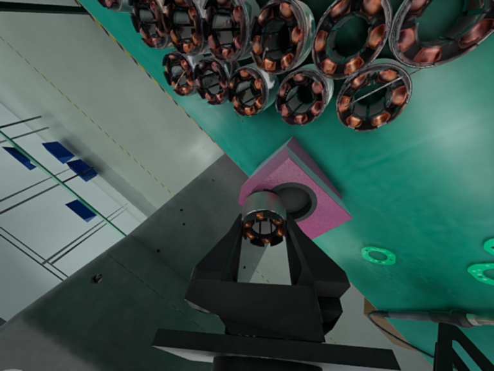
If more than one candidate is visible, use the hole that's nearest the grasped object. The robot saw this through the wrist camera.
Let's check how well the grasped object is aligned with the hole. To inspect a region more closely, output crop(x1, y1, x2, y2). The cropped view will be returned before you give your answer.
crop(170, 110, 330, 270)
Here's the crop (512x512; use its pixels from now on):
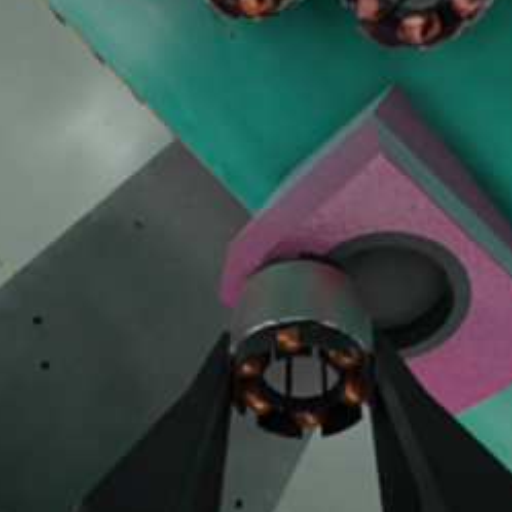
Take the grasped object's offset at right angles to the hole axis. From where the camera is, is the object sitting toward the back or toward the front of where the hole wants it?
front
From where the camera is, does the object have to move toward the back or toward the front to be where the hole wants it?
back
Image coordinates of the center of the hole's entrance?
x=383, y=302
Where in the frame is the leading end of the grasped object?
x=300, y=299
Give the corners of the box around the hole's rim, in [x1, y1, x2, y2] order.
[315, 245, 454, 351]
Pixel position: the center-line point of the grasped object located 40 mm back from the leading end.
x=300, y=391
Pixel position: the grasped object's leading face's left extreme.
x=243, y=303
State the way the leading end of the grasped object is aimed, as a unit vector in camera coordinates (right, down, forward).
[0.09, -0.56, 0.83]
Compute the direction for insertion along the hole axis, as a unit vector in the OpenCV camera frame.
[0.11, -0.54, 0.84]
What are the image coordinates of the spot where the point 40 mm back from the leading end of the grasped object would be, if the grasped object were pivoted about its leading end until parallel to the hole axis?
x=298, y=389
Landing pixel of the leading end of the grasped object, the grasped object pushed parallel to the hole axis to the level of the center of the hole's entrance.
x=301, y=288
